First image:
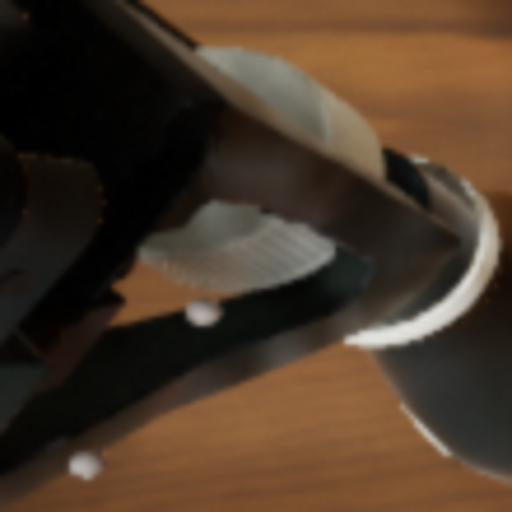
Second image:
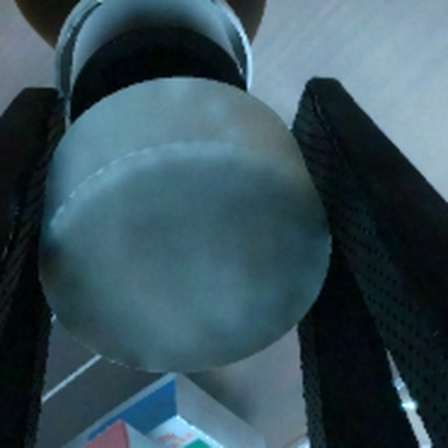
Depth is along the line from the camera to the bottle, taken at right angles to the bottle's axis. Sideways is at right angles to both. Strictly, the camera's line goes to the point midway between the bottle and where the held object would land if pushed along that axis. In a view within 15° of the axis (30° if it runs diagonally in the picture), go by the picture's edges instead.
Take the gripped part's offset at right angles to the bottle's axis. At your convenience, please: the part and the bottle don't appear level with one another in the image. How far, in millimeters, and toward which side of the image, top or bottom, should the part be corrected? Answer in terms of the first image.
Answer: Toward the top, 2.3 mm
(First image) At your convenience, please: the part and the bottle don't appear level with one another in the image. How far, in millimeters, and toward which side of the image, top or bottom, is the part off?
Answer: Toward the bottom, 2.3 mm
